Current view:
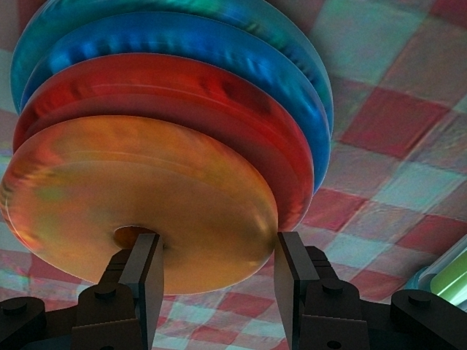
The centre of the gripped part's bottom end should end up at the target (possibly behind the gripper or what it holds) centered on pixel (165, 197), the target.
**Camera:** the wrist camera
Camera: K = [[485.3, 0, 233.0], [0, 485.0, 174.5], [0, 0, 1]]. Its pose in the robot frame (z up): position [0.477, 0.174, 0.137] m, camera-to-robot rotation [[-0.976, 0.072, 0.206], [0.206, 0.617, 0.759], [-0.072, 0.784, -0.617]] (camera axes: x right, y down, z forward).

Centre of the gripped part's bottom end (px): [147, 202]
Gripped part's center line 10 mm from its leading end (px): [141, 228]
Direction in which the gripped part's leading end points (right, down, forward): [0.07, -0.78, 0.62]
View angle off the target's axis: 55.6°
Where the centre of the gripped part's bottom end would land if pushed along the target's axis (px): [147, 201]

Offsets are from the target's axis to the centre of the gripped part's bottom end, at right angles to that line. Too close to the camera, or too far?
Too far.

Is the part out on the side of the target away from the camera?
Yes

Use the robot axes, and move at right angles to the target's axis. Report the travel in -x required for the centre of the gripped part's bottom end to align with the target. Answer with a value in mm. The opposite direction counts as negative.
6.9

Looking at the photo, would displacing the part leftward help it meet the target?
No

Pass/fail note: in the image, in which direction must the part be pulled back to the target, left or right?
Right

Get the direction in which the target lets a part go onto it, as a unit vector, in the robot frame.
[0.00, 0.00, -1.00]

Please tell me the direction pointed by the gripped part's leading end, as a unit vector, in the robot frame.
[0.00, 0.00, -1.00]
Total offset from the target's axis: 7.0 mm
